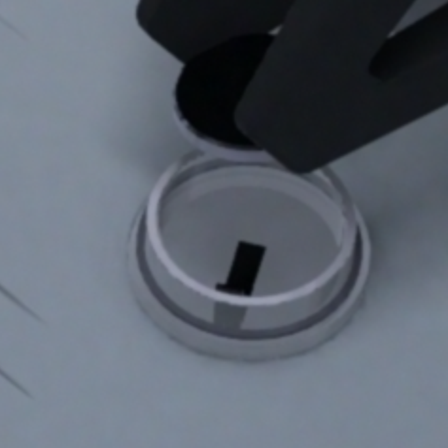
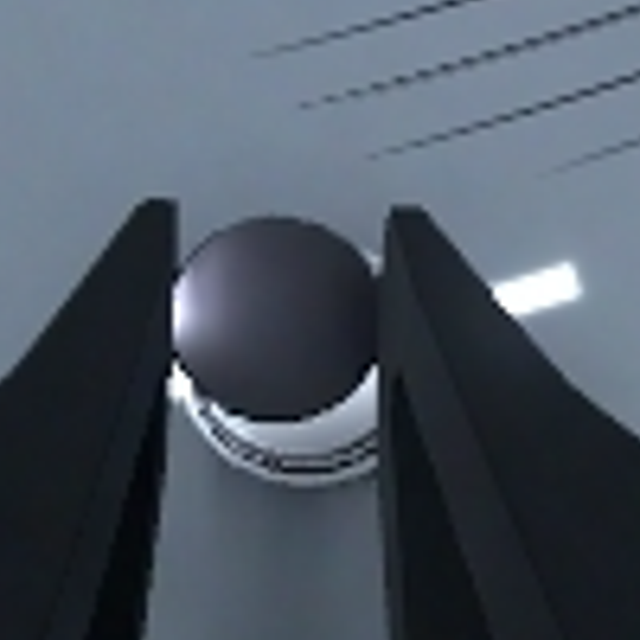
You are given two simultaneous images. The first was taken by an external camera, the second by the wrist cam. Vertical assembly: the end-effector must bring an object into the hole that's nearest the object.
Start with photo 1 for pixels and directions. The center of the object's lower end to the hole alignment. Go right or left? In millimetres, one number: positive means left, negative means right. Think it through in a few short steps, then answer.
Leading end at (258, 108), hole at (251, 220)
Gap along the axis ≈ 21.8 mm
Pushed straight in, it lands at (249, 219)
Its miss has a component of 1.7 px left
Scale that way ≈ 8.27 px/mm
Offset = 1.7 / 8.27 = 0.2 mm
=> -0.2
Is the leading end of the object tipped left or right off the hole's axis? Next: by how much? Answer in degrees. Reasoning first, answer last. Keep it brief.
Leading end at (258, 108)
10 mm back along its center line: (253, 47)
If it were straight, that would be at (262, 56)
The difference has a component of 9.6 px left
At about 8.58 px/mm, that's 9.6 / 8.58 = 1.1 mm
Its rear end leans asin(1.1 / 10) = 6° that way, so its leading end points right
=> Right, 6°
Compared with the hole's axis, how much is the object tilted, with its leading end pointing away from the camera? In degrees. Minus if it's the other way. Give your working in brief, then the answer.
Leading end at (258, 108)
10 mm back along its center line: (253, 47)
If it were straight, that would be at (262, 56)
The difference has a component of 9.0 px farther from the camera
At about 6.68 px/mm, that's 9.0 / 6.68 = 1.3 mm
Its rear end leans asin(1.3 / 10) = 7° that way, so its leading end points closer to the camera
=> -7
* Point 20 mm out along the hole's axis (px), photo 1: (259, 119)
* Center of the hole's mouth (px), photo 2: (301, 353)
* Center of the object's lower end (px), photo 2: (276, 322)
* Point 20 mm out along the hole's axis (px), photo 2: (276, 326)
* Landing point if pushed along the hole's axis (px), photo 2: (303, 352)
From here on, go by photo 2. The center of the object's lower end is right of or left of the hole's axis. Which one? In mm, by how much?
Right, 0.2 mm
